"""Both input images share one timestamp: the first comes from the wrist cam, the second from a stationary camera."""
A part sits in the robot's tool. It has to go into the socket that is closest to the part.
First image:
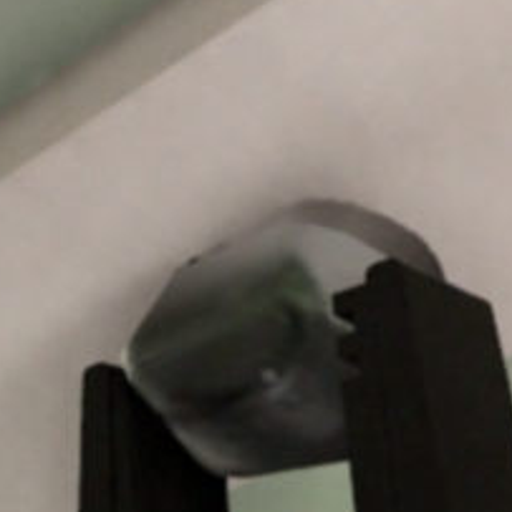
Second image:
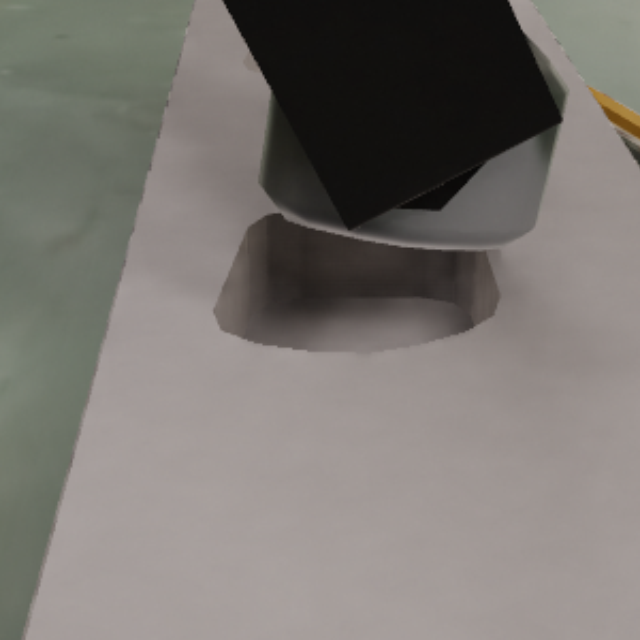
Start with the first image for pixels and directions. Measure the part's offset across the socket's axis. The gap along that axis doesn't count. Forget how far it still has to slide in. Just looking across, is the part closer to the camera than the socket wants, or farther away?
closer

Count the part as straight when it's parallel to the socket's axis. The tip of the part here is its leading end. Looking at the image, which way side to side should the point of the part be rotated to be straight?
Left

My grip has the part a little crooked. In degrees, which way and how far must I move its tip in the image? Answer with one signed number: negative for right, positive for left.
13°
